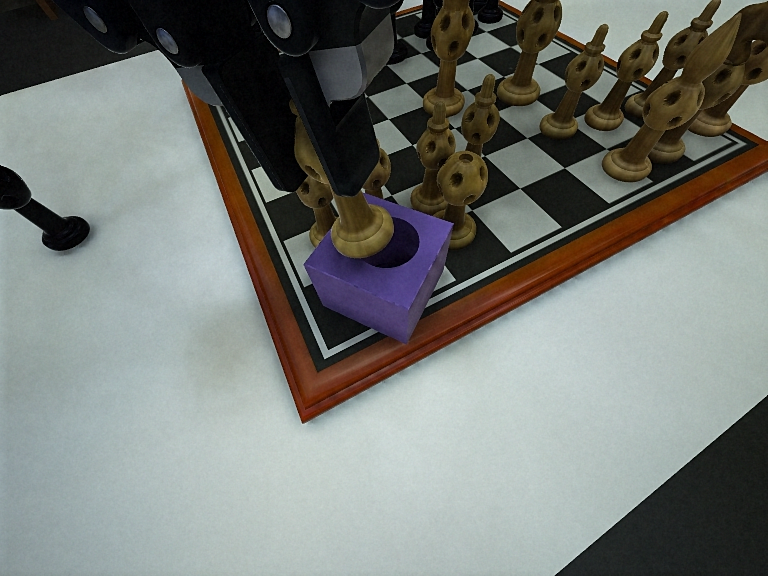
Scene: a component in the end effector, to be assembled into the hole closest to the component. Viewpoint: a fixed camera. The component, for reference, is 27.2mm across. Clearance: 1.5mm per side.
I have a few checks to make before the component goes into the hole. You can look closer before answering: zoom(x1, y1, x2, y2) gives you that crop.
zoom(280, 120, 490, 330)
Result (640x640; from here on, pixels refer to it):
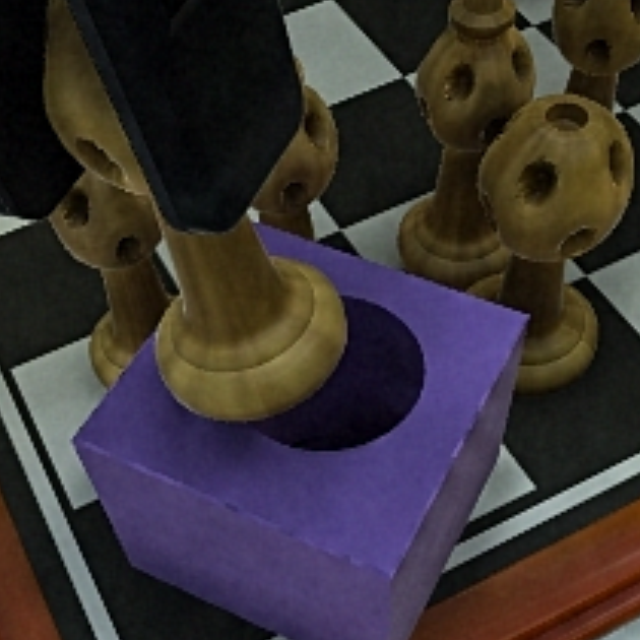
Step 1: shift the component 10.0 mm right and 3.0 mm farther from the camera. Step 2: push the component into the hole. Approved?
No. Tilt the component's rear end 10° right and 5° closer to the camera, pivoting on its lower end. Then make that move, and push it straight in.
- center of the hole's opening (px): (326, 369)
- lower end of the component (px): (256, 350)
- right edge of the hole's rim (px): (424, 358)
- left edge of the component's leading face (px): (166, 371)
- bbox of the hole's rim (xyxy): [228, 295, 424, 450]
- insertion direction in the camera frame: [0.05, 0.50, 0.87]
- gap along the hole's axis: 9.7 mm
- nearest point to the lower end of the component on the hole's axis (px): (323, 327)
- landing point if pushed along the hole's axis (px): (262, 391)
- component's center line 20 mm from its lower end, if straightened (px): (239, 246)
